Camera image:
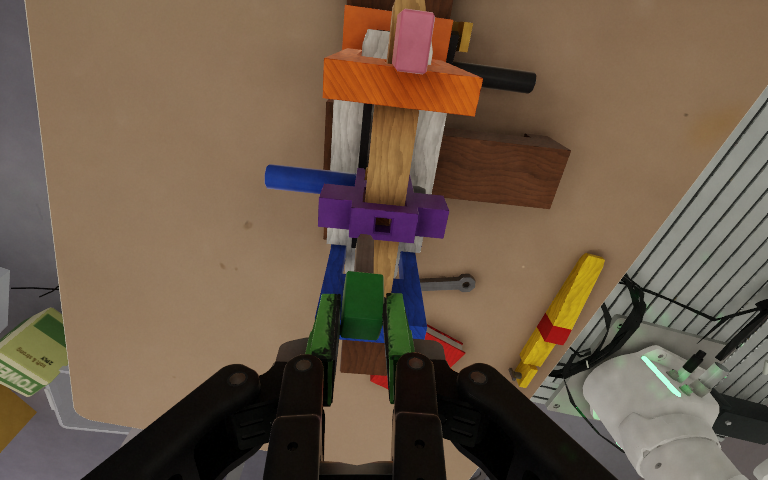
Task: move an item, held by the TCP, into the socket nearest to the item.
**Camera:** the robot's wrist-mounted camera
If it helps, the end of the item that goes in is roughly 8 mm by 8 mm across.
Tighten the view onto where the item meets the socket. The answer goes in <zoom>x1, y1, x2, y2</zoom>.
<zoom>300, 160, 420, 280</zoom>
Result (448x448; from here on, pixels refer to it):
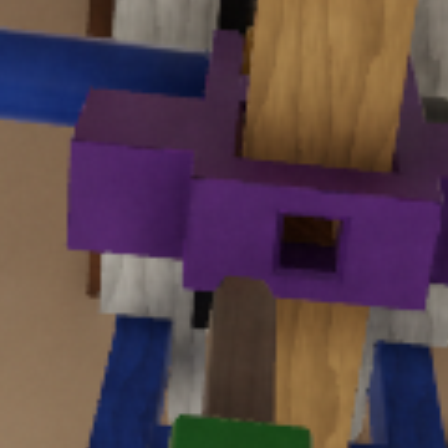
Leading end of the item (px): [242, 290]
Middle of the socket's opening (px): [310, 246]
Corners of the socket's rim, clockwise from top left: [281, 214], [346, 220], [338, 278], [275, 271]
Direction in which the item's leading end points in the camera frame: [-0.01, -0.70, 0.72]
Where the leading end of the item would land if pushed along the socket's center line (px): [246, 227]
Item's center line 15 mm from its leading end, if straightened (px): [237, 349]
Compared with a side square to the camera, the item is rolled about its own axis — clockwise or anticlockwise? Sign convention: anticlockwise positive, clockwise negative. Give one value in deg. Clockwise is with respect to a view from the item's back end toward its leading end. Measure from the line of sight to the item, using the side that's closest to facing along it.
-6
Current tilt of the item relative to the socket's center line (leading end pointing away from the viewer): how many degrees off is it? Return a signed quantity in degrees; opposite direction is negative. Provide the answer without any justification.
-15
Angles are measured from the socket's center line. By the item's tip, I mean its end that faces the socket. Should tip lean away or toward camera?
away
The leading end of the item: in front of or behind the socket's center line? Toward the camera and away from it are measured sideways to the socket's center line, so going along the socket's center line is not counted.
In front
